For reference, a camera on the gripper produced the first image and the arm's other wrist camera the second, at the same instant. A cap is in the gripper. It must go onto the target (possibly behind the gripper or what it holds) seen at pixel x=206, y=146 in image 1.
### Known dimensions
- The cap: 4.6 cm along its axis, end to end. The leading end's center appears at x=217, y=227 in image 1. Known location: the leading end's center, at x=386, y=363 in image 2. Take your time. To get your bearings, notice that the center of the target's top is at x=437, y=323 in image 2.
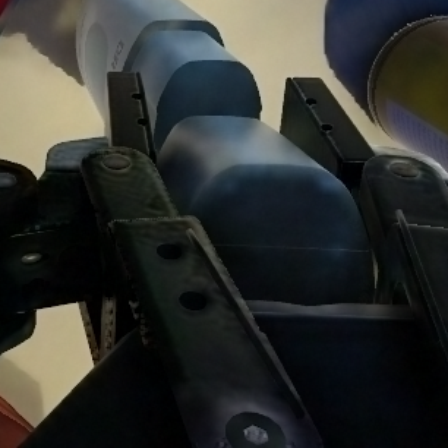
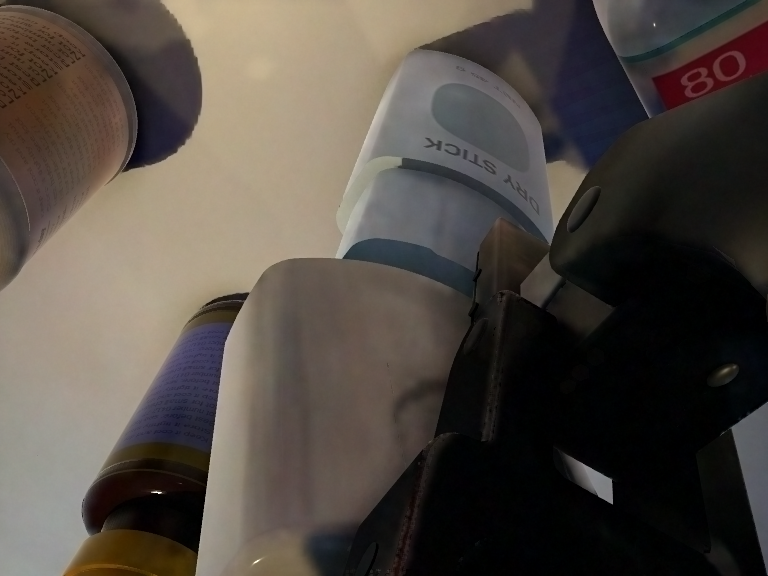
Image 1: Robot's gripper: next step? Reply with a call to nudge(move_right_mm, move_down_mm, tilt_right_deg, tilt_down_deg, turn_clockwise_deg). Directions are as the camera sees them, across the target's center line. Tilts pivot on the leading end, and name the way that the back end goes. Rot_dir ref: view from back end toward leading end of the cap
nudge(3.8, -8.8, 8, 11, 0)
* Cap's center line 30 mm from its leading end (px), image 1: x=250, y=283
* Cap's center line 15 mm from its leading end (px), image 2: x=399, y=435
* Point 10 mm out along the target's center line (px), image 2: x=432, y=360
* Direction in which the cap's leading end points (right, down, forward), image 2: [-0.11, -0.52, 0.85]
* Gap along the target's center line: 20.4 mm
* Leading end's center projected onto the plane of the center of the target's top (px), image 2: x=402, y=285
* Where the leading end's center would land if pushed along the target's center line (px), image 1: x=188, y=183

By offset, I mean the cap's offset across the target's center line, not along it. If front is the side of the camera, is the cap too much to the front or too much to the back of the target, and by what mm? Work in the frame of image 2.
Too much to the front, 6.7 mm.

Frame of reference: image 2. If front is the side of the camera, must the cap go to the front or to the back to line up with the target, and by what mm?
To the back, 6.7 mm.
